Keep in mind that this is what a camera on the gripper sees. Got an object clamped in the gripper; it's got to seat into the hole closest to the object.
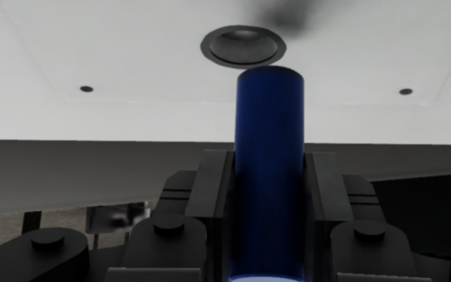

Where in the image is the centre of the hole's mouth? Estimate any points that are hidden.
[243, 48]

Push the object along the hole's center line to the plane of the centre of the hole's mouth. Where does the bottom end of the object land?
[270, 40]

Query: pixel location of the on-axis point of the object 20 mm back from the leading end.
[268, 157]

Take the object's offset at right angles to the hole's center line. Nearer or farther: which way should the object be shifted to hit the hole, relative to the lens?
Farther

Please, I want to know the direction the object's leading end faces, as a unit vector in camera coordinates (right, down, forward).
[0.04, -0.93, 0.36]

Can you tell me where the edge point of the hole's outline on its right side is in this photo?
[277, 49]

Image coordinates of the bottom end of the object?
[270, 79]

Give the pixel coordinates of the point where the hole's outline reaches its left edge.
[209, 48]

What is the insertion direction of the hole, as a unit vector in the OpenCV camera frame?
[0.03, -0.93, 0.38]

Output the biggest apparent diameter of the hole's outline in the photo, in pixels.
68

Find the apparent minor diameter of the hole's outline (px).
34

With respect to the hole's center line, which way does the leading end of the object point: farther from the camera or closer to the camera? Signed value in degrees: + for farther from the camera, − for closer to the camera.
-1.1
